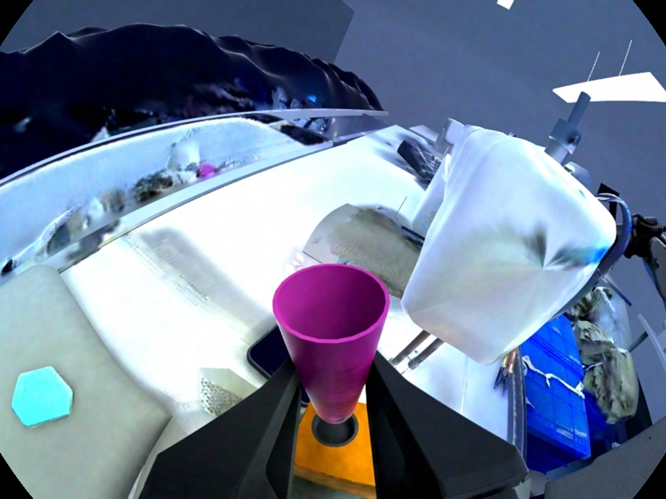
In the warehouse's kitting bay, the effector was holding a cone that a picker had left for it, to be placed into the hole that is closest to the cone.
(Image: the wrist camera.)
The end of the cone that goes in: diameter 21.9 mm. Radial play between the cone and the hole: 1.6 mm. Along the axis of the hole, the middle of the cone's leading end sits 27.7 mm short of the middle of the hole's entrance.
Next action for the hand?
It's lined up and straight, so guide it straight in.
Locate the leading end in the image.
(335, 410)
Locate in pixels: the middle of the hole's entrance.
(335, 426)
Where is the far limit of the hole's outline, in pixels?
(335, 408)
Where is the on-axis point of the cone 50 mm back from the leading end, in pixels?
(333, 360)
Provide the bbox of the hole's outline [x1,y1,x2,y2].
[314, 408, 355, 444]
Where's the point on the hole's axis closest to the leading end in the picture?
(335, 409)
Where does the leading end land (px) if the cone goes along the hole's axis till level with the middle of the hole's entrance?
(334, 426)
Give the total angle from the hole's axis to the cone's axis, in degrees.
1.2 deg
